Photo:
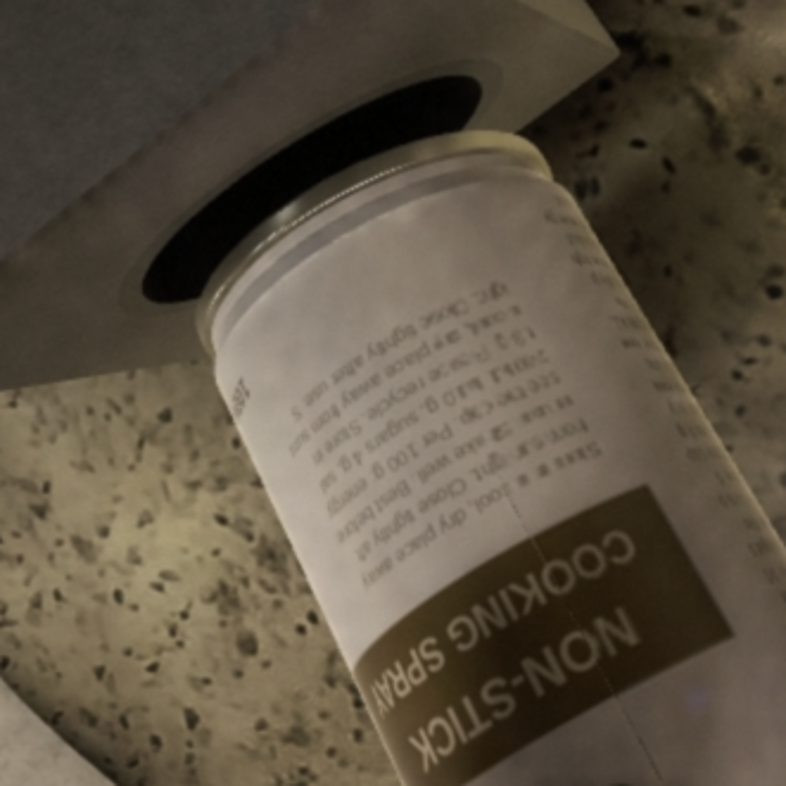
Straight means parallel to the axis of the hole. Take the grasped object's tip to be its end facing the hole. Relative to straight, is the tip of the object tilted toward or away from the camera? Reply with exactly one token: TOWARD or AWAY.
AWAY

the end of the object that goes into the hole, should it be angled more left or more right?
left

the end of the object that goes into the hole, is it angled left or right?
right

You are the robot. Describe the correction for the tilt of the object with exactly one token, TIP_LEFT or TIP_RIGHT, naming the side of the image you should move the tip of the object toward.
TIP_LEFT

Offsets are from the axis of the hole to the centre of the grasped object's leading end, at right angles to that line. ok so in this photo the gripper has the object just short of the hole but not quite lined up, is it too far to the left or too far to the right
too far to the right

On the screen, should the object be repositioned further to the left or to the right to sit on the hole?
It should be repositioned further to the left.

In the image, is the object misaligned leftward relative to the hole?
No
